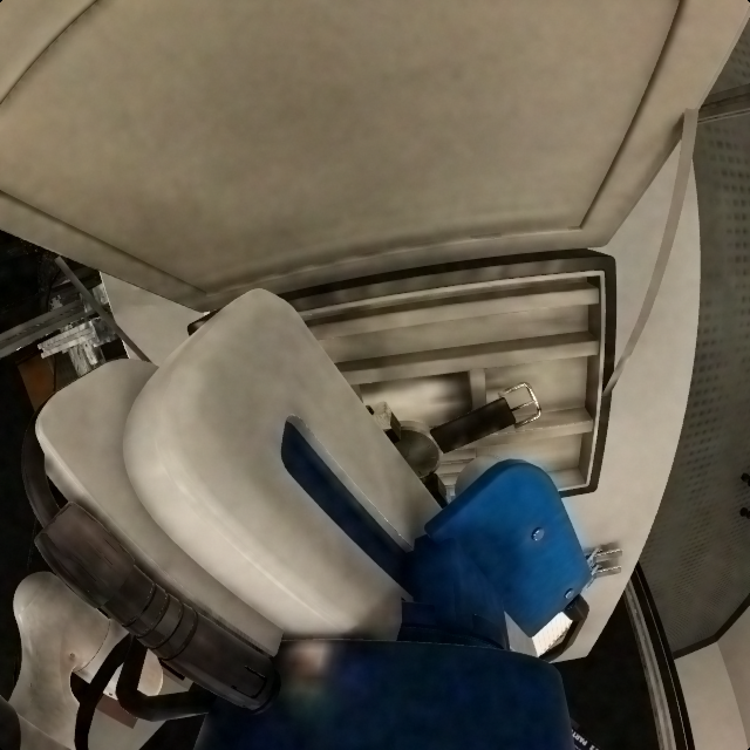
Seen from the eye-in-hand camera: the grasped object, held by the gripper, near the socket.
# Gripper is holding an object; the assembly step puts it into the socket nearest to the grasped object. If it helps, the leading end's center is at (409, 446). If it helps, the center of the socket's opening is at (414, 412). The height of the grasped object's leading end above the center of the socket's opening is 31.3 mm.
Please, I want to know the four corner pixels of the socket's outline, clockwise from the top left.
(349, 385), (469, 370), (475, 436), (365, 447)

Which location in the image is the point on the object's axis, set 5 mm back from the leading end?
(408, 452)

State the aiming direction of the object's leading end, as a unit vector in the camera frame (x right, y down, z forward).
[0.19, -0.43, 0.88]

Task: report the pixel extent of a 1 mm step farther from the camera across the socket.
1.5

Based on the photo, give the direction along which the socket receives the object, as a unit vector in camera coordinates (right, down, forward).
[0.15, -0.42, 0.90]

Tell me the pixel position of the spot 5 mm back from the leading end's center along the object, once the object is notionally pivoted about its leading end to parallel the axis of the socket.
(408, 452)

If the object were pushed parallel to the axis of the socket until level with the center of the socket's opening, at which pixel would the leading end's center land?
(412, 415)

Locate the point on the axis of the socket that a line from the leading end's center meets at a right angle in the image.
(410, 443)

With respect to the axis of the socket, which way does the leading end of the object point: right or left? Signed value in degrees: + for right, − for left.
2

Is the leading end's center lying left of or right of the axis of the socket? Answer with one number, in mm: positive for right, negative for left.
-0.6

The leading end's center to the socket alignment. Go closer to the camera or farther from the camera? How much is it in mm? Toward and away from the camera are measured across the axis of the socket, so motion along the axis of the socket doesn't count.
2.1 mm closer
